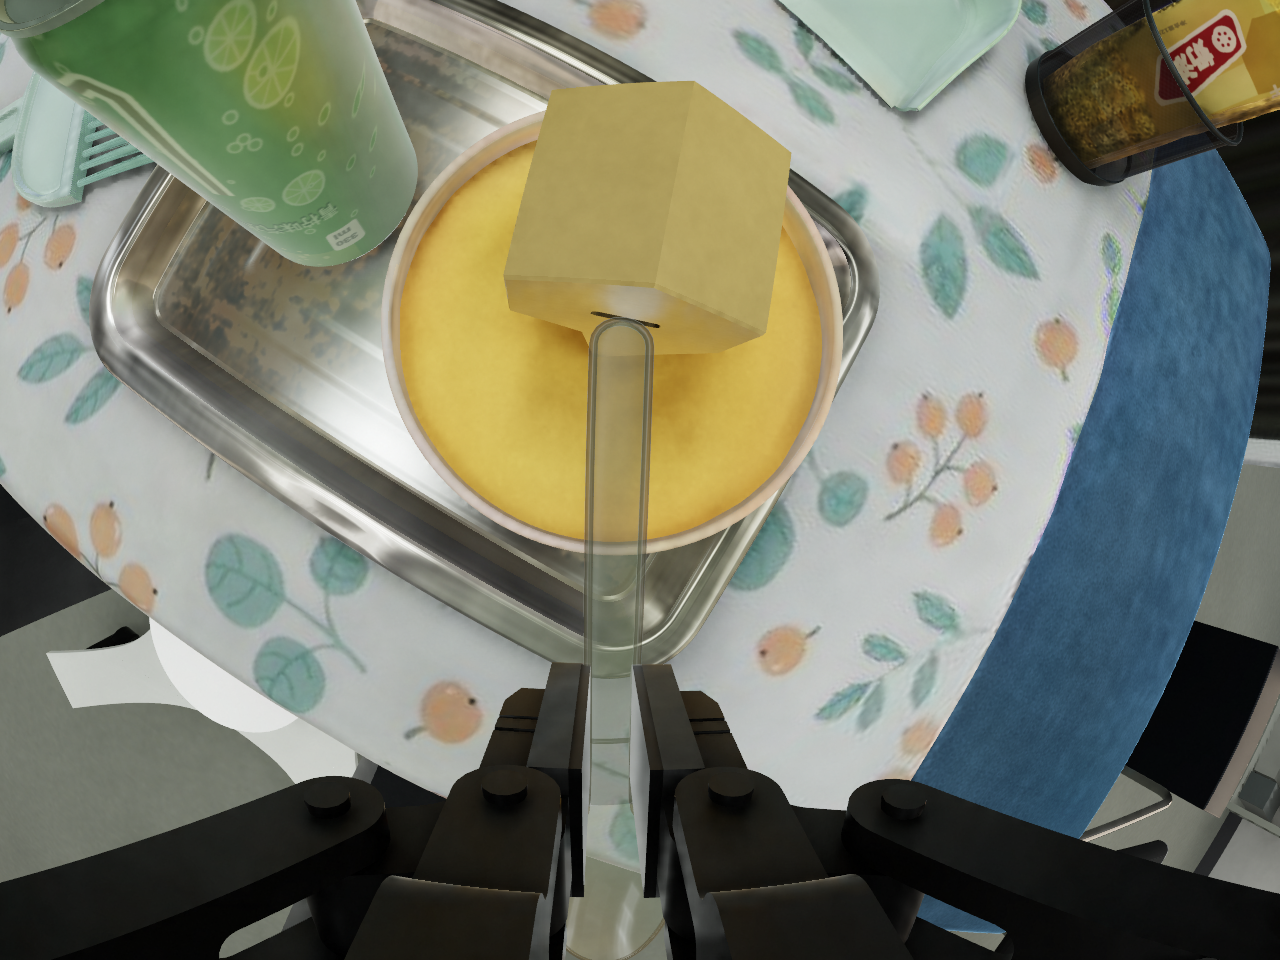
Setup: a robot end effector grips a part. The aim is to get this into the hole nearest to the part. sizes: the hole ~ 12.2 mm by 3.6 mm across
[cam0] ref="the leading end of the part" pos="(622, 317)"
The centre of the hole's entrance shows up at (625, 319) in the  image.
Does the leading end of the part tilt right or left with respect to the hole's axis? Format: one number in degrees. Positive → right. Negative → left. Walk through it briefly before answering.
Leading end at (622, 317)
50 mm back along its center line: (613, 616)
If it were straight, that would be at (569, 610)
The difference has a component of 43.3 px right
At about 5.93 px/mm, that's 43.3 / 5.93 = 7.3 mm
Its back end leans asin(7.3 / 50) = 8° that way, so its leading end points left
So: -8
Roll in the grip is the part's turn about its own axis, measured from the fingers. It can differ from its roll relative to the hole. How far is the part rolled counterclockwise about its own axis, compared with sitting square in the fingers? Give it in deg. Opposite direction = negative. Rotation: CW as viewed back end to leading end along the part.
-6
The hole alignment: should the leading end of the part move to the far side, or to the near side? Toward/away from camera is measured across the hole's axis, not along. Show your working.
Leading end at (622, 317), hole at (625, 319)
Gap along the axis ≈ 0.3 mm
Pushed straight in, it lands at (623, 316)
Its miss has a component of 3.1 px to the near side
Scale that way ≈ 1.24 px/mm
Offset = 3.1 / 1.24 = 2.5 mm
So: far side
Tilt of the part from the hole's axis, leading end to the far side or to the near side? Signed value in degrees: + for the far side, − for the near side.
+2
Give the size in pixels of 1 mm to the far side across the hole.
1.2
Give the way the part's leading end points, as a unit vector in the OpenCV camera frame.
[0.03, -1.00, -0.03]
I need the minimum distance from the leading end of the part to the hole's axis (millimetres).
2.6
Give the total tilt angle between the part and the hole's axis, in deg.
9
